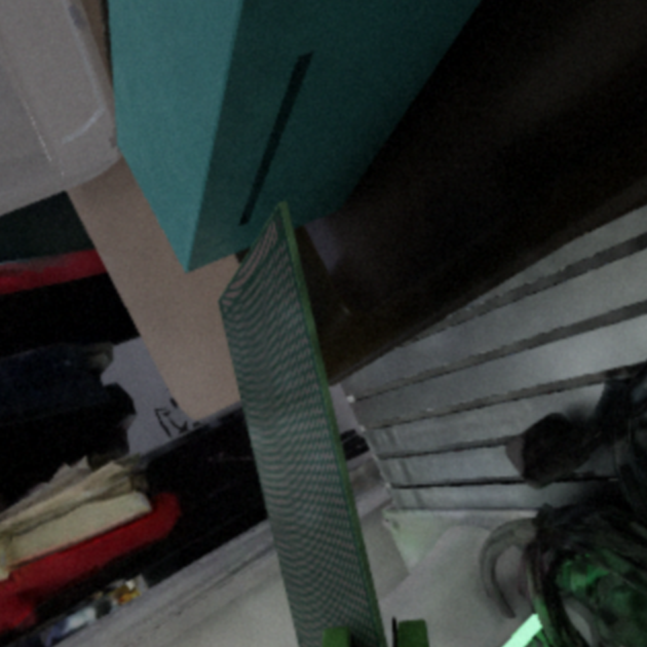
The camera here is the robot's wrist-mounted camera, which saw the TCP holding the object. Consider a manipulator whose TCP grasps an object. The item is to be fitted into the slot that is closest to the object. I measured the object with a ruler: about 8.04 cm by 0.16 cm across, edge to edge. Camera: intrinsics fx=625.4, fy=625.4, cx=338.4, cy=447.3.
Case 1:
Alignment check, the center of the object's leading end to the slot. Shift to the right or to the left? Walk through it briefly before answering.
Leading end at (244, 261), slot at (267, 159)
Gap along the axis ≈ 21.5 mm
Pushed straight in, it lands at (206, 188)
Its miss has a component of 68.1 px to the left
Scale that way ≈ 3.76 px/mm
Offset = 68.1 / 3.76 = 18.1 mm
So: right
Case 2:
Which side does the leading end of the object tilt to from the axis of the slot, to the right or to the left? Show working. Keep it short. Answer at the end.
Leading end at (244, 261)
50 mm back along its center line: (286, 444)
If it were straight, that would be at (331, 427)
The difference has a component of 46.7 px to the left
At about 3.67 px/mm, that's 46.7 / 3.67 = 12.7 mm
Its back end leans asin(12.7 / 50) = 15° that way, so its leading end points to the right
So: right
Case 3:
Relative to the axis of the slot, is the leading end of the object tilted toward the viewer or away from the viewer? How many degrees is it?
2 degrees away
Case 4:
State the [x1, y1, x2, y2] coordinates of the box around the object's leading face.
[217, 200, 286, 300]
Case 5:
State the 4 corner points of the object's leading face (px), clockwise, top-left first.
(279, 201), (286, 200), (222, 299), (217, 300)
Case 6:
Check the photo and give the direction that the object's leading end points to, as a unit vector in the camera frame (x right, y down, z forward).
[-0.22, -0.97, -0.05]
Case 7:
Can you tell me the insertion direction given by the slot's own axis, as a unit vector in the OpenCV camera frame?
[-0.46, -0.88, -0.07]
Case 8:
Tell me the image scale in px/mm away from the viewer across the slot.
1.5
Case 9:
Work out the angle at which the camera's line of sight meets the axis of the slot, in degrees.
69
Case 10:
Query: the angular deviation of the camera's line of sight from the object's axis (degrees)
75
